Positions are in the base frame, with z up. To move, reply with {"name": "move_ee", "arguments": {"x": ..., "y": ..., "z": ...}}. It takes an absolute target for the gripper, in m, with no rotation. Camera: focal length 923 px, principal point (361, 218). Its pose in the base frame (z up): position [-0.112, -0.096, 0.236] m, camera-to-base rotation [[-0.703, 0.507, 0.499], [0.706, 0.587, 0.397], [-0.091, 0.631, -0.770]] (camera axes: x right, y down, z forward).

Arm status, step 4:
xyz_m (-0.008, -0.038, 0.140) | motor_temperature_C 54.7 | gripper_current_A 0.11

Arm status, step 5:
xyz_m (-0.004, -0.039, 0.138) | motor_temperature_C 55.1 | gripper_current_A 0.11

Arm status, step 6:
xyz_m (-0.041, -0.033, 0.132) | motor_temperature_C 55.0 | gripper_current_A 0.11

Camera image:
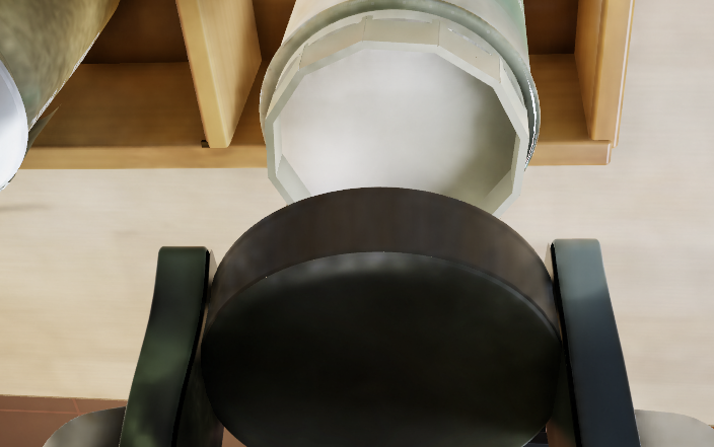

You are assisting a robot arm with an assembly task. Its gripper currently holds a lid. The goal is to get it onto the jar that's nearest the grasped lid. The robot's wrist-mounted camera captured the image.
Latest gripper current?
0.11 A

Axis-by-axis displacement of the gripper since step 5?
(-0.037, 0.006, -0.006)

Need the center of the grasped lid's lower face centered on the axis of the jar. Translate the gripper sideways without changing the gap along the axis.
{"name": "move_ee", "arguments": {"x": -0.046, "y": -0.038, "z": 0.132}}

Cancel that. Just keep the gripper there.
{"name": "move_ee", "arguments": {"x": -0.041, "y": -0.033, "z": 0.132}}
